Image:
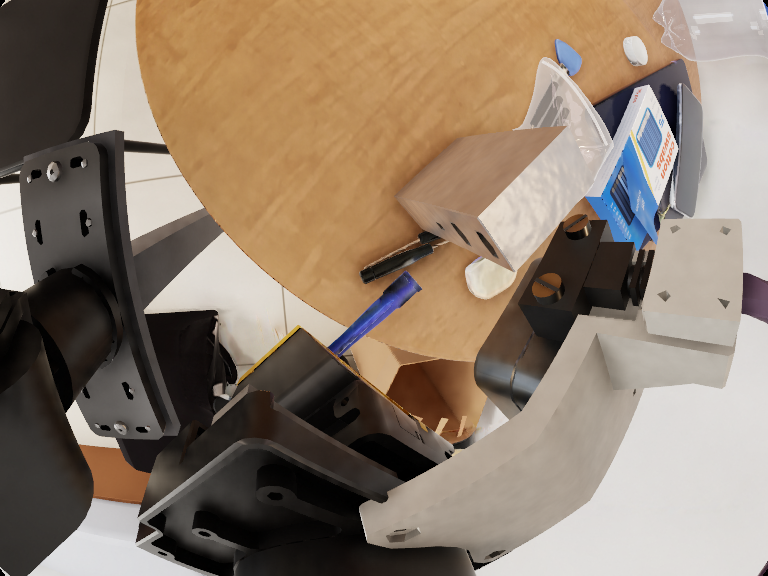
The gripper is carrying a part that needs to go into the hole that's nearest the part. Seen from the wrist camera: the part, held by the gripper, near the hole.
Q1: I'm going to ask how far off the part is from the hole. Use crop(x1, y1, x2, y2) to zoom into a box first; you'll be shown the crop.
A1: crop(290, 180, 490, 380)
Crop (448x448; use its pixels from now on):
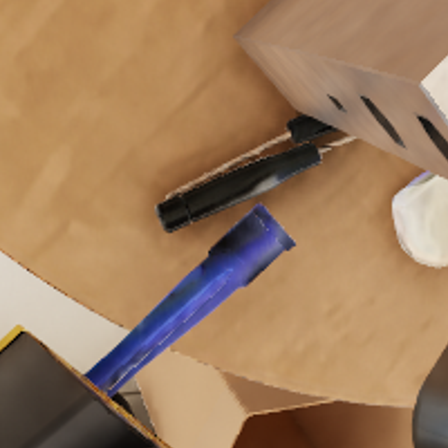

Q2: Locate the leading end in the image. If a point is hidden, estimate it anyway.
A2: (278, 223)

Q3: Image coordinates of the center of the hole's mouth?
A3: (383, 122)

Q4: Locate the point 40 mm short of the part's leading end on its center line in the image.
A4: (129, 359)

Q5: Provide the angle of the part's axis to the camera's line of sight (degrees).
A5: 87 deg

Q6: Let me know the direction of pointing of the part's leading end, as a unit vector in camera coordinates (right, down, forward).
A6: [0.74, -0.68, -0.03]

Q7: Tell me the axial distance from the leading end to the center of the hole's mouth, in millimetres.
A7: 27 mm

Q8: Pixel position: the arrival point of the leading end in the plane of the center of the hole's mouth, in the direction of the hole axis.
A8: (376, 126)

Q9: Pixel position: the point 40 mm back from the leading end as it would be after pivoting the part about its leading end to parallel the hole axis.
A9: (134, 363)

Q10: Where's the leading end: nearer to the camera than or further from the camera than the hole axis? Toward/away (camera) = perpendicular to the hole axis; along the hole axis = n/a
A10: Further

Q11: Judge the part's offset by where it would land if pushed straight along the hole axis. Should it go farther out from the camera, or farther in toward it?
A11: Farther in toward the camera, 7 mm.

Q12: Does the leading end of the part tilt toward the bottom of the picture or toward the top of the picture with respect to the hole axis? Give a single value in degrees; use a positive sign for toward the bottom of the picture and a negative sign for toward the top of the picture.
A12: 2

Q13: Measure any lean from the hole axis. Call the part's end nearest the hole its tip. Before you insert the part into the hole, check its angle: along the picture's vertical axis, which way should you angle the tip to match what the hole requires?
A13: Up

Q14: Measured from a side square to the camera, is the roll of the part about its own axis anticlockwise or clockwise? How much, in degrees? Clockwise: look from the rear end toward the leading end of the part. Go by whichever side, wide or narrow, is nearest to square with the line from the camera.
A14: Clockwise, 28 deg

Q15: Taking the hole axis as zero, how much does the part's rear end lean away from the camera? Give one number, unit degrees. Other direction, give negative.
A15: -1

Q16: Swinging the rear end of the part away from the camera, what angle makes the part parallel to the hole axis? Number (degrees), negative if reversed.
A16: 1
